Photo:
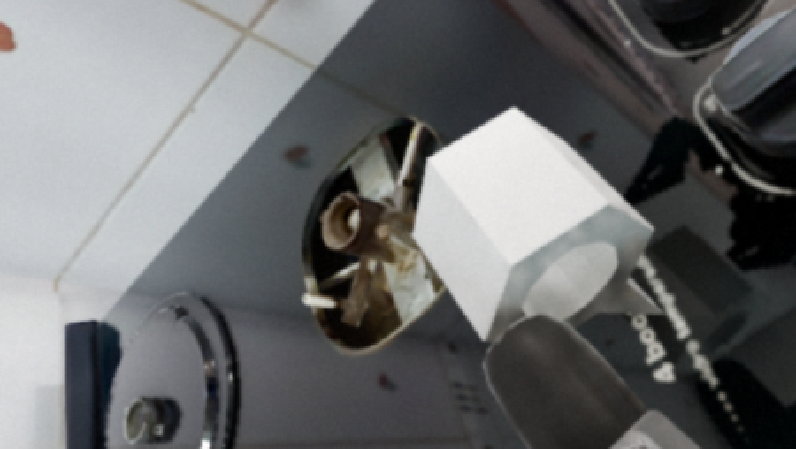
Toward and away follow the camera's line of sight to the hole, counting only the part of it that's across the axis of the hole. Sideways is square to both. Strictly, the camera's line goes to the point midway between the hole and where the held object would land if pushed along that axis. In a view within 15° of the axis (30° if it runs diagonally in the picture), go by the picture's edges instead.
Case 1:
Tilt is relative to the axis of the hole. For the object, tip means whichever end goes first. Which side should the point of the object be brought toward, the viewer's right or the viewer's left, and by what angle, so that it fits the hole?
The viewer's right, 2°
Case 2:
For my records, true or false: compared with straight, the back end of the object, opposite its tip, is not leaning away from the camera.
False
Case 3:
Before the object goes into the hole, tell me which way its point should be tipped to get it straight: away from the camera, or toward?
Away
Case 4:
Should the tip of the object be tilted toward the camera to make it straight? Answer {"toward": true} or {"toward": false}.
{"toward": false}
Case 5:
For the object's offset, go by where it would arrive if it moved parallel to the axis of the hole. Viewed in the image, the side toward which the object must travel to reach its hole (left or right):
Right
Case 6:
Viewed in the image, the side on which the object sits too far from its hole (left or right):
Left
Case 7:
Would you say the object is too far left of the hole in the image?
Yes
